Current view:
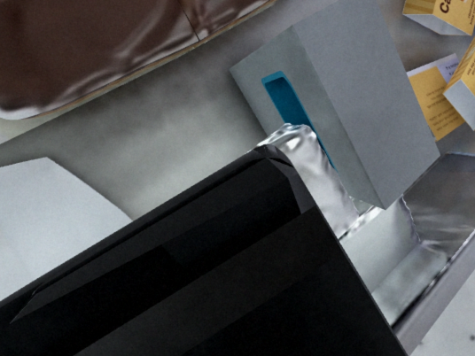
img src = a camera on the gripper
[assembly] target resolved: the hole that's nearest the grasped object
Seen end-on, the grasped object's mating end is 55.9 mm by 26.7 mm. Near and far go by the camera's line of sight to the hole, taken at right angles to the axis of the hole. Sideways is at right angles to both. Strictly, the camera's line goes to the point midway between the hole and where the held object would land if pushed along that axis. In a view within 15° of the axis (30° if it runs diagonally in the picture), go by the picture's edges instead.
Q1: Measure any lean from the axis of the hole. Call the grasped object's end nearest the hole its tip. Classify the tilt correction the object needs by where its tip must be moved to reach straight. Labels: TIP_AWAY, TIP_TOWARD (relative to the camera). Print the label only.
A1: TIP_AWAY
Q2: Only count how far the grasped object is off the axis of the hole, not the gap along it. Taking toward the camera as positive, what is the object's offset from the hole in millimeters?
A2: 7.5 mm
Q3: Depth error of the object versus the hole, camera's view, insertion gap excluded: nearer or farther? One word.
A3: nearer
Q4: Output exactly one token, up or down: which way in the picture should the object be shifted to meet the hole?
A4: up
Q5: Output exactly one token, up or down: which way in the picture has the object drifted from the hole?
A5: down
